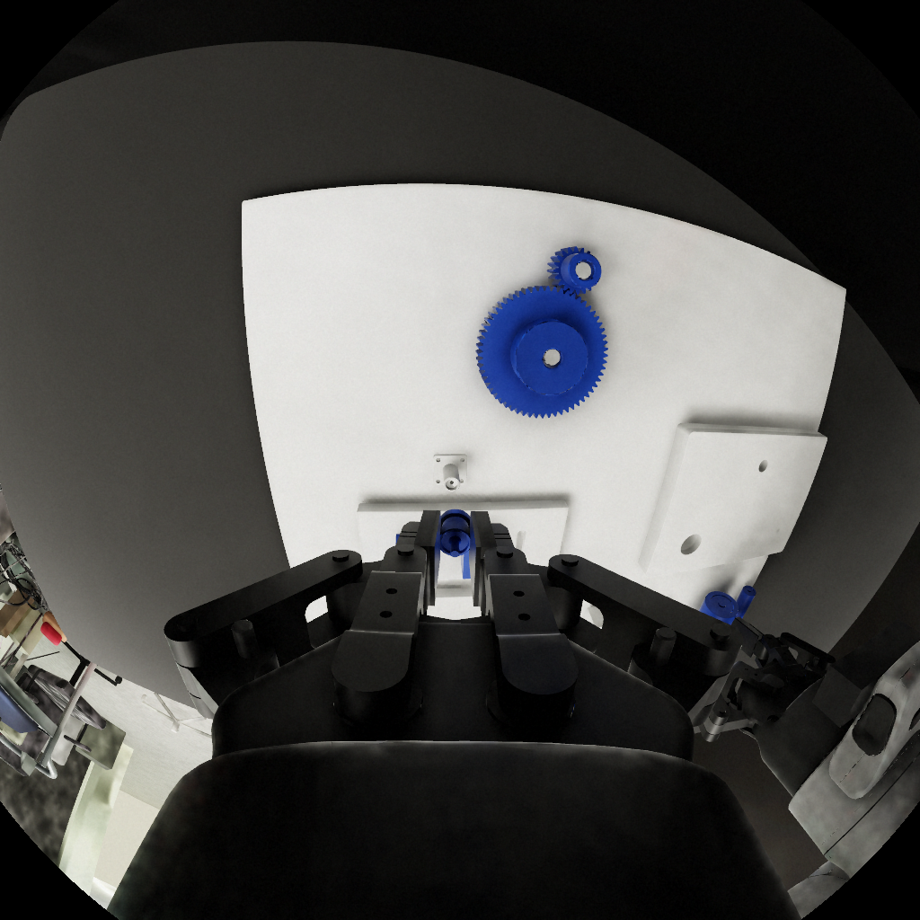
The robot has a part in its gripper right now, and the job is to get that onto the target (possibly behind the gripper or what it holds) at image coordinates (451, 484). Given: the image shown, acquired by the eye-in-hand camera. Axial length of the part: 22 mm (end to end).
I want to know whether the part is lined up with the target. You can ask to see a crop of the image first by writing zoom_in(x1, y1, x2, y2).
zoom_in(380, 460, 500, 580)
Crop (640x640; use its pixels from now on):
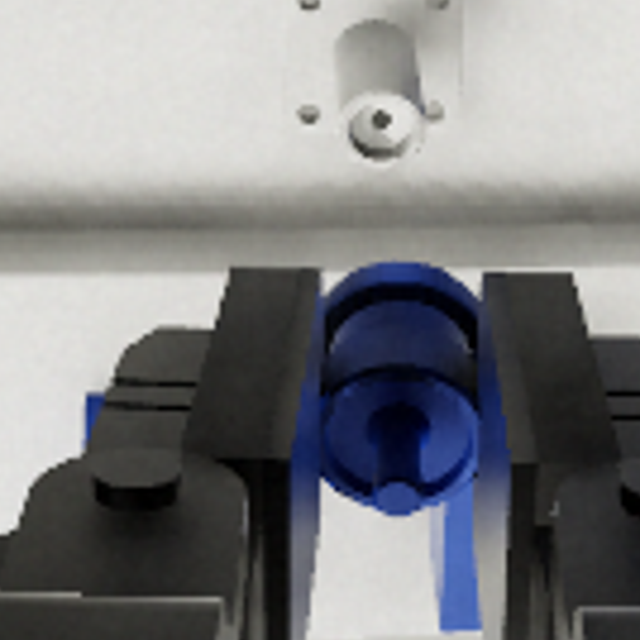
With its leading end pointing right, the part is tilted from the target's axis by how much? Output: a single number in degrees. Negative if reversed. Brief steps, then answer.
Leading end at (400, 336)
20 mm back along its center line: (397, 480)
If it were straight, that would be at (418, 494)
The difference has a component of 19.2 px left
At about 13.9 px/mm, that's 19.2 / 13.9 = 1.4 mm
Its rear end leans asin(1.4 / 20) = 4° that way, so its leading end points right
Final answer: +4
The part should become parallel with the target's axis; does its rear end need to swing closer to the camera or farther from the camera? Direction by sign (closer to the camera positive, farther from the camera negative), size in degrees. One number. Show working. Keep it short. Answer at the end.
If it were straight, the part would be seen about 35° from end-on
It's seen about 31° from end-on
Its rear end leans 35 - 31 = 4° closer to the camera, so its leading end points farther from the camera
Final answer: -4
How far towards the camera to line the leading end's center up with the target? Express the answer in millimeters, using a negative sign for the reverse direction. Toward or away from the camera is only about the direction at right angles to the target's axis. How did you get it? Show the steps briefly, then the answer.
Leading end at (400, 336), target at (382, 131)
Gap along the axis ≈ 29.0 mm
Pushed straight on, it lands at (378, 155)
Its miss has a component of 23.8 px farther from the camera
Scale that way ≈ 9.45 px/mm
Offset = 23.8 / 9.45 = 2.5 mm
Final answer: +2.5
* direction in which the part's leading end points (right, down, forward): [0.00, -0.38, 0.93]
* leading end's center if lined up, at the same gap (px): (404, 309)
